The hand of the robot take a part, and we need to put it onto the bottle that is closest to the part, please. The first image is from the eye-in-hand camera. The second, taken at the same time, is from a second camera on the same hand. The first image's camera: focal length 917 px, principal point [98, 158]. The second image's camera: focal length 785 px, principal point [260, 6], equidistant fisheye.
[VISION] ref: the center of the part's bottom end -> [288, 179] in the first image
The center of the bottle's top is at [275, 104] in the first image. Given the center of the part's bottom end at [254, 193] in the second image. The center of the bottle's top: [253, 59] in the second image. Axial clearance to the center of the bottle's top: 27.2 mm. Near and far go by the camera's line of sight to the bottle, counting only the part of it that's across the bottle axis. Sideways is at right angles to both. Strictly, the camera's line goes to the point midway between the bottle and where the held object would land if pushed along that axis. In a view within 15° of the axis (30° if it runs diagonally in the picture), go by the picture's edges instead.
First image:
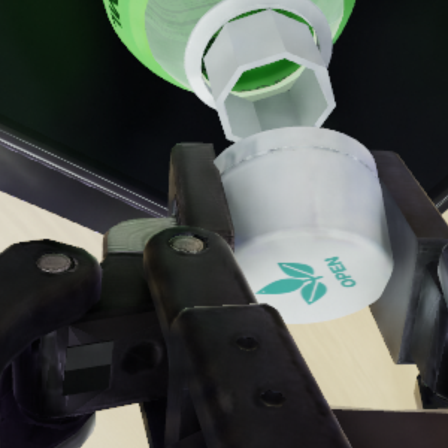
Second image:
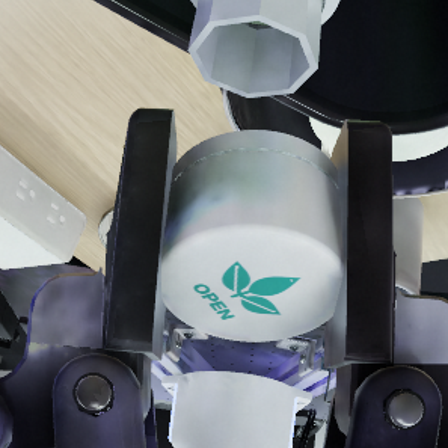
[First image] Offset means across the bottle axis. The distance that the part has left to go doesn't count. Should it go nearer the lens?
No

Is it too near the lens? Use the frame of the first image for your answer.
Yes

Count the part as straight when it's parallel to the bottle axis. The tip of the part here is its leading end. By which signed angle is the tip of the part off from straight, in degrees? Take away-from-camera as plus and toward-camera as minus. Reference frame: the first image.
-12°

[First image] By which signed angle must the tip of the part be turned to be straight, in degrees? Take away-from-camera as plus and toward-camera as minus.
+12°
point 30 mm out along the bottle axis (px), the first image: [308, 201]
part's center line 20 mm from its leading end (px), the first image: [300, 278]
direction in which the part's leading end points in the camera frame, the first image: [0.03, -0.78, 0.62]
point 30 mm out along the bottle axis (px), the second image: [233, 198]
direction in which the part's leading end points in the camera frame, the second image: [0.01, -0.54, 0.84]
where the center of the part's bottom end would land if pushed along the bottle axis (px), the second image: [269, 69]
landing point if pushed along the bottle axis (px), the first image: [260, 94]
